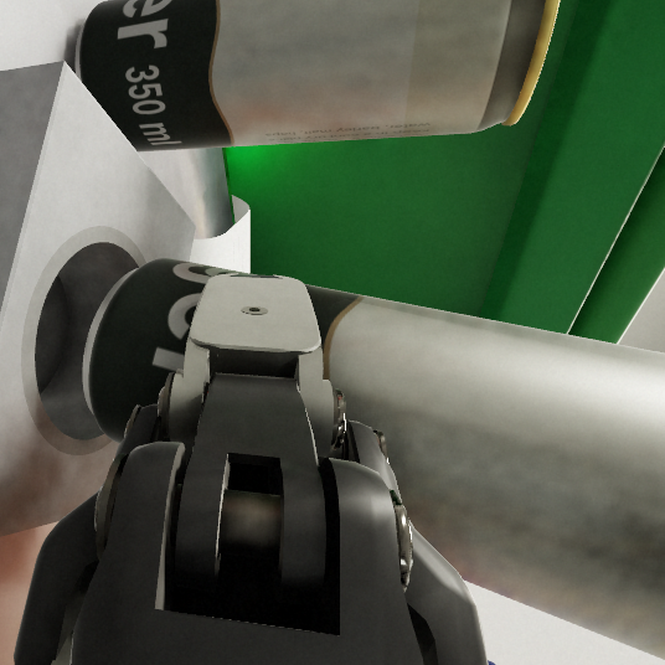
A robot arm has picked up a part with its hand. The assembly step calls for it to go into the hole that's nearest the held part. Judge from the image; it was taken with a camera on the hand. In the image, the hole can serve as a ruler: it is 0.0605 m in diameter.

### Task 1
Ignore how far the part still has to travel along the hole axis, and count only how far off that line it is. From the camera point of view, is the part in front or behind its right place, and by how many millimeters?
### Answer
Behind, 3 mm
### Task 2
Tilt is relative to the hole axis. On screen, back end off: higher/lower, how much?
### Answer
Lower, 7°
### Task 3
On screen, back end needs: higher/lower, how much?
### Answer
Higher, 7°
